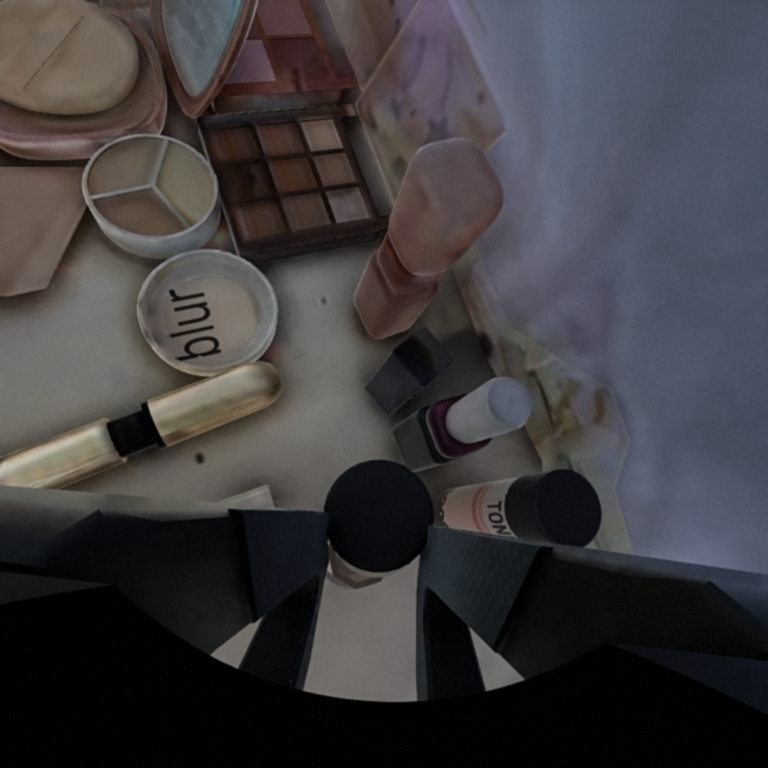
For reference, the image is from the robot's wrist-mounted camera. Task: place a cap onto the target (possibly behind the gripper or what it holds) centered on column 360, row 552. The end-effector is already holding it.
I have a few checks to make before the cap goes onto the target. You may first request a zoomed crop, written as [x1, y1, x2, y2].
[250, 420, 470, 640]
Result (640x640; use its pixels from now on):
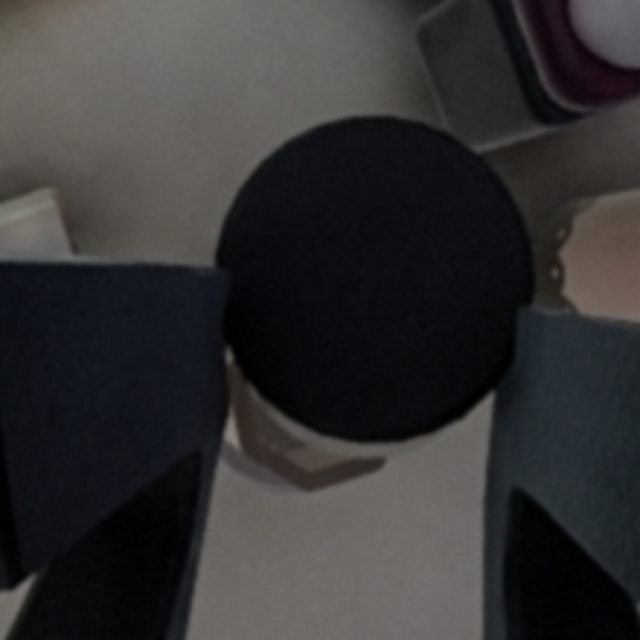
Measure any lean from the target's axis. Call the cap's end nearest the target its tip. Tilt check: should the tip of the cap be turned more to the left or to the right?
left
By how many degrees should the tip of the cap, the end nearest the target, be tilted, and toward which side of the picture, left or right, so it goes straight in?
12° to the left
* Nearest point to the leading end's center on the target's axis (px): (351, 395)
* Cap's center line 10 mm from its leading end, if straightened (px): (403, 312)
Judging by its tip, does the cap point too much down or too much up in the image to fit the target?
down
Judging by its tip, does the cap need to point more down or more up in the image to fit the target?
up
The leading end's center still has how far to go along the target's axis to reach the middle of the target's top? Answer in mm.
Hard to tell when looking along the axis: about 5 to 17 mm. A side view would settle it.
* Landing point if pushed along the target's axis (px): (338, 308)
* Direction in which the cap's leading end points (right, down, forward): [-0.04, 0.43, 0.90]
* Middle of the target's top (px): (322, 386)
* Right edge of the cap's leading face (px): (505, 305)
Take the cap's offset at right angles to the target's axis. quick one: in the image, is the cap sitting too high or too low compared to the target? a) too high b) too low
a
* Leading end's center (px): (367, 310)
